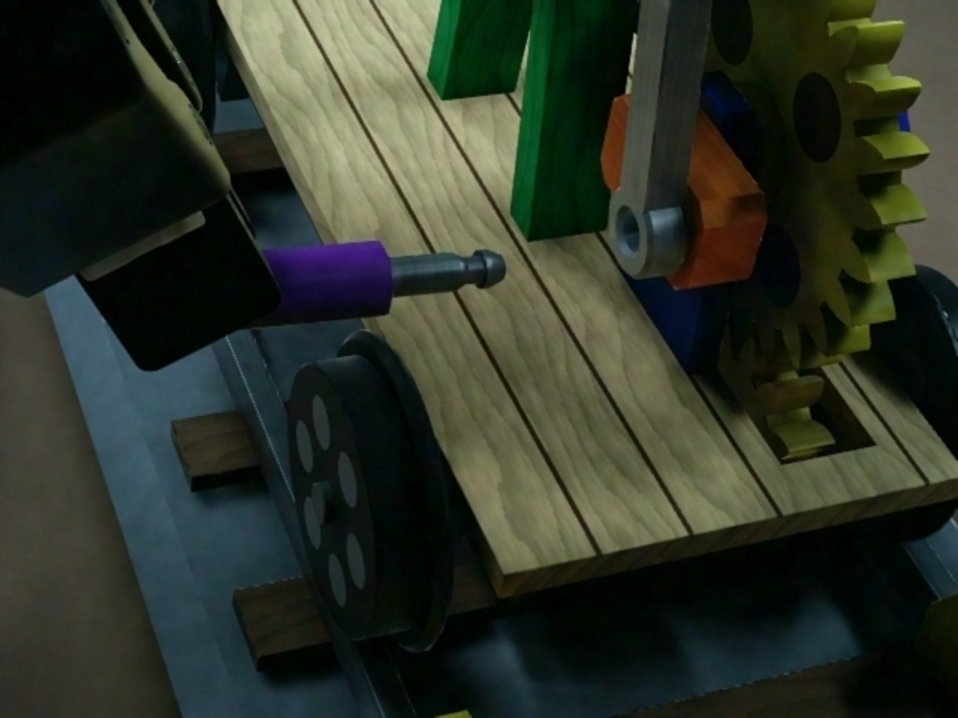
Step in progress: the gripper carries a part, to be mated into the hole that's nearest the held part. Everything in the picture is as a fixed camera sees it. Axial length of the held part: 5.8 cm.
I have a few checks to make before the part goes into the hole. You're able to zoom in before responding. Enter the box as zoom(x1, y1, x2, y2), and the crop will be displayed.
zoom(290, 120, 720, 550)
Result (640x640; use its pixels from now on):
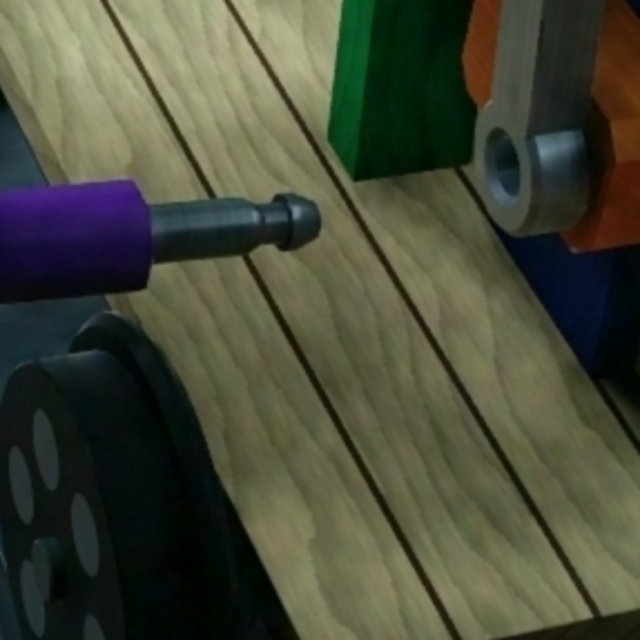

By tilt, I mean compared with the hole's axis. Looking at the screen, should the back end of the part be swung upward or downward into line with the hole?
downward

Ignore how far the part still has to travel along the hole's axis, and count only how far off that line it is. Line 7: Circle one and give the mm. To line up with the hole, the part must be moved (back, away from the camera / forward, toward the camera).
Forward, toward the camera, 2 mm

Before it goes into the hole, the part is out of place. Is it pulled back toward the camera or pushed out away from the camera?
Pushed out

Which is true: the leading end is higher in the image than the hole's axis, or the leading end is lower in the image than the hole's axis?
lower

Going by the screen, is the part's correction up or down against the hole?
The correction is up on the screen.

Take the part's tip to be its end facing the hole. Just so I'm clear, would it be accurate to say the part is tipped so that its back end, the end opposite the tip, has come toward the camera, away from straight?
Yes

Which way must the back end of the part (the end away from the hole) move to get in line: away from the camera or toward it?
Away from the camera
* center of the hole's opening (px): (502, 166)
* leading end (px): (313, 219)
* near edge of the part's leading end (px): (323, 218)
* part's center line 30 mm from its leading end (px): (35, 245)
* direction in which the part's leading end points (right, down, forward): [0.91, -0.10, 0.40]
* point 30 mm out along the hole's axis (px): (233, 211)
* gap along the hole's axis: 21 mm
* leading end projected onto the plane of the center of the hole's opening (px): (497, 189)
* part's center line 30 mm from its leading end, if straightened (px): (32, 266)
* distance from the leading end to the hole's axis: 3 mm
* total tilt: 5°
